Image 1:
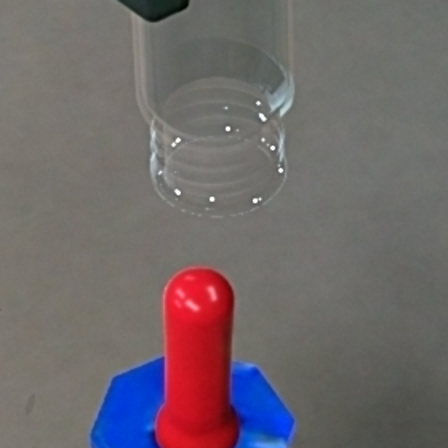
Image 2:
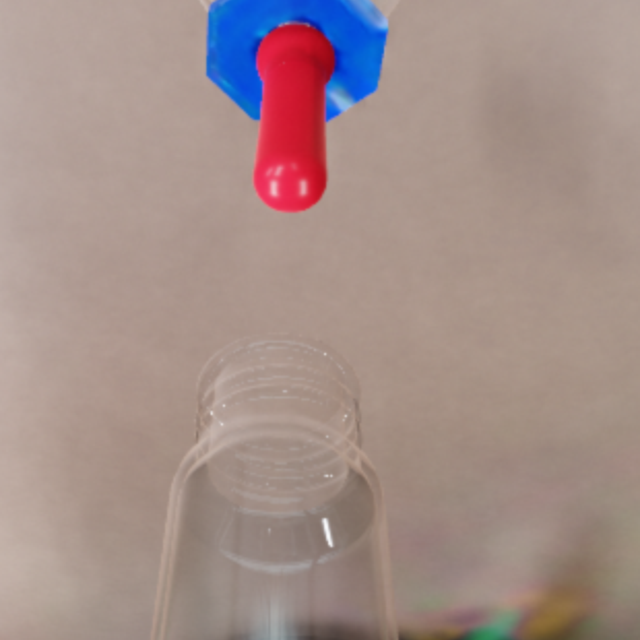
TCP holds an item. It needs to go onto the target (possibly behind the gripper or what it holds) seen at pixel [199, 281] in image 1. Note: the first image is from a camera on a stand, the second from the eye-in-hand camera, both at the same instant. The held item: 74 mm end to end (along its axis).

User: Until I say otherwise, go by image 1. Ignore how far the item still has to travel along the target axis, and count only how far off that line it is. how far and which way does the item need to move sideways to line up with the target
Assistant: 3 mm left
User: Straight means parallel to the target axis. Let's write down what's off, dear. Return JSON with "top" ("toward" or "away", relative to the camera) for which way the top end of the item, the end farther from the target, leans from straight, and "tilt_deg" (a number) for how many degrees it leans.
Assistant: {"top": "away", "tilt_deg": 6.4}
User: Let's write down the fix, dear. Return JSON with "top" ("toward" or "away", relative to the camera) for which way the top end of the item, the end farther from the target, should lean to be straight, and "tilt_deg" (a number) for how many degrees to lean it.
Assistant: {"top": "toward", "tilt_deg": 6.4}
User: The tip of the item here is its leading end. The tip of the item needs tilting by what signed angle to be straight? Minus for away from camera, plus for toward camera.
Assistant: -6.4°
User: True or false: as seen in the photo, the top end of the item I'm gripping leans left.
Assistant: True
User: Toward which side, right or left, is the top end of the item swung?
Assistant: left
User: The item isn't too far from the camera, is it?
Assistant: No, it isn't.
